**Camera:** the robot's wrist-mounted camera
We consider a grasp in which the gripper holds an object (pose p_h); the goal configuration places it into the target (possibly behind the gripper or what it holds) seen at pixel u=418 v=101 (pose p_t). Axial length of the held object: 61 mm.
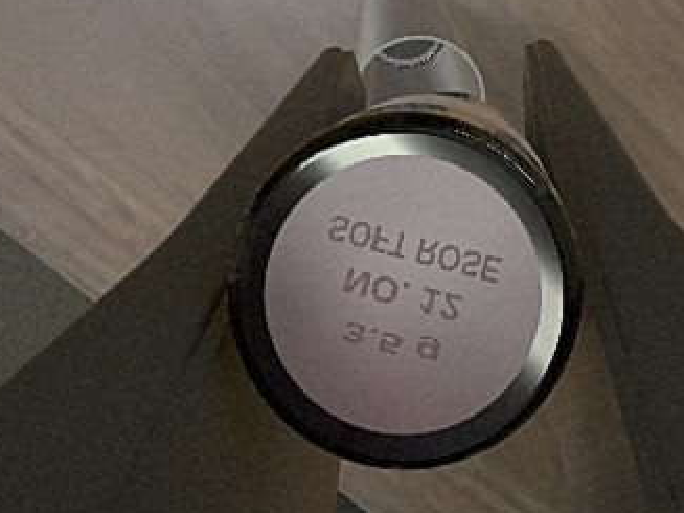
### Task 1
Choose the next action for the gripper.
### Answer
Tilt the object's back end 4° right and 14° away from the camera, pivoting on its leading end. Move the object 2.4 mm left and 1.6 mm toward the camera. Then push it straight in.
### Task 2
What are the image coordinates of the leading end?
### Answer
(449, 158)
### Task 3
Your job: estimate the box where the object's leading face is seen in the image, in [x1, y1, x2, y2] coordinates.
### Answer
[383, 91, 516, 225]
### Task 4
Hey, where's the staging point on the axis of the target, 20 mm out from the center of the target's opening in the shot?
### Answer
(427, 147)
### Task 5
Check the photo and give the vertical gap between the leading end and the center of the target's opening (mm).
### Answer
20.7 mm
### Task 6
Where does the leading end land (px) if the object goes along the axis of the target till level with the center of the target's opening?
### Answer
(437, 108)
